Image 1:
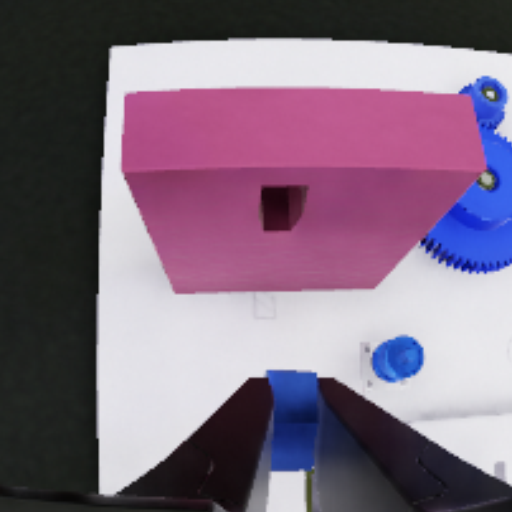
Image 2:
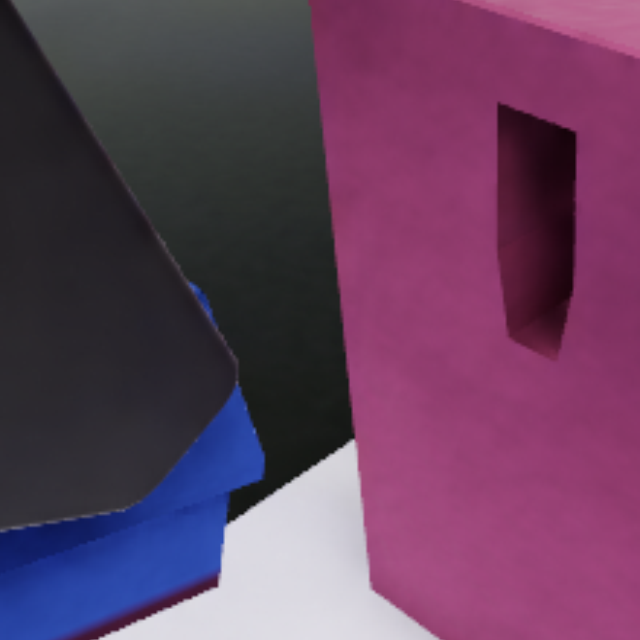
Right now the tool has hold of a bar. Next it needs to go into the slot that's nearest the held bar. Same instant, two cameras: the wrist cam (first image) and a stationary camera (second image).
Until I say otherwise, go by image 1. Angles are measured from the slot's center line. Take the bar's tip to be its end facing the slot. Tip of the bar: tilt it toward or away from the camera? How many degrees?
Toward, 16°
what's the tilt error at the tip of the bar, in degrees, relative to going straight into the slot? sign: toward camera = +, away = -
-16°
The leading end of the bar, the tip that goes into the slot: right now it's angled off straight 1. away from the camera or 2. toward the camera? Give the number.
1
